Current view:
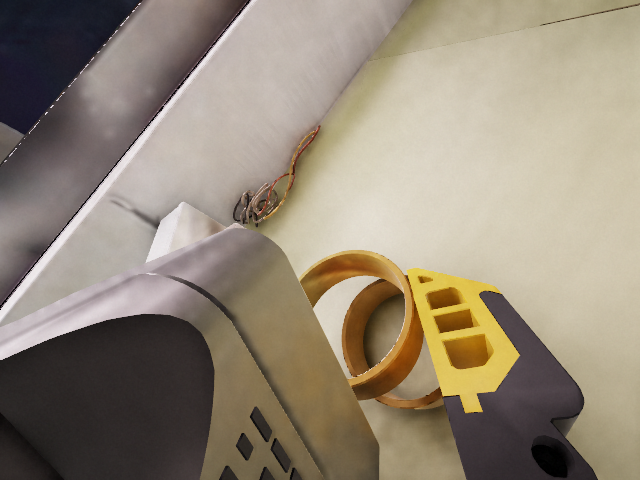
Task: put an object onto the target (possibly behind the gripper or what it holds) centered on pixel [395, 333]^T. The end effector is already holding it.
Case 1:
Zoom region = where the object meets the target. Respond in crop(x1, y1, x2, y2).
crop(200, 170, 510, 480)
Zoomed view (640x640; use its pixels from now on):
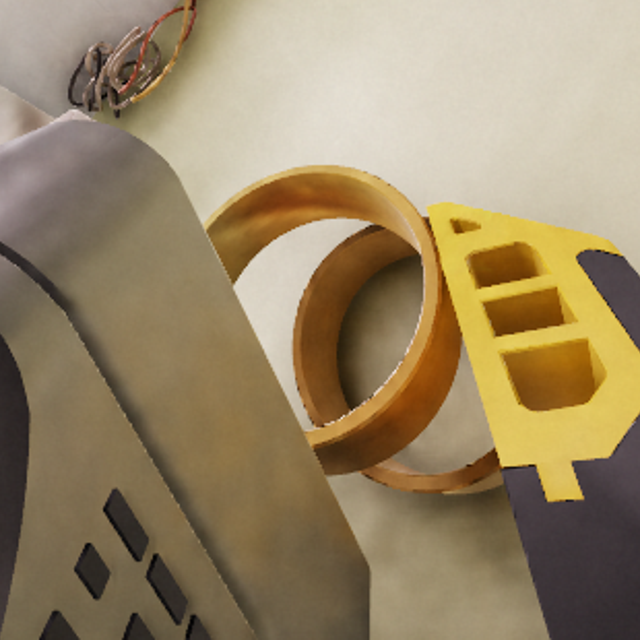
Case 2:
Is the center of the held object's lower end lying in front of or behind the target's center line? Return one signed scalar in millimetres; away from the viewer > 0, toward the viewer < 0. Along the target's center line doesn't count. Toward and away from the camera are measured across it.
16
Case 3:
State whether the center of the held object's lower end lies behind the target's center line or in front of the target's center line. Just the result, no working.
behind
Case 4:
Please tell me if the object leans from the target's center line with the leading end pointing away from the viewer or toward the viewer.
away
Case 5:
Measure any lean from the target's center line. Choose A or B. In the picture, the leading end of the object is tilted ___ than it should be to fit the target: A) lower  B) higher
A
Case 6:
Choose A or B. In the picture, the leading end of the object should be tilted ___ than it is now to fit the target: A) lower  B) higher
B
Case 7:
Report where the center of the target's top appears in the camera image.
[402, 337]
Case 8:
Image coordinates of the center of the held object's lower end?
[322, 322]
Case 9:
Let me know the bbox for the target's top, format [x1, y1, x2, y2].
[291, 215, 549, 493]
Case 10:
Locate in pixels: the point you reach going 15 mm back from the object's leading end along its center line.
[300, 299]
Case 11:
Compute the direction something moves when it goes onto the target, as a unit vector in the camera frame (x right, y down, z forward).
[0.57, 0.46, 0.68]
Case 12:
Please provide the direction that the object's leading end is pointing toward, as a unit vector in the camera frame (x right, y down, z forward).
[0.45, 0.60, 0.66]
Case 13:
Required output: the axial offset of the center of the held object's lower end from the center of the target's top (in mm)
10 mm
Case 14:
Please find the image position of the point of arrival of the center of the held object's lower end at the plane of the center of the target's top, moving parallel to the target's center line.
[340, 331]
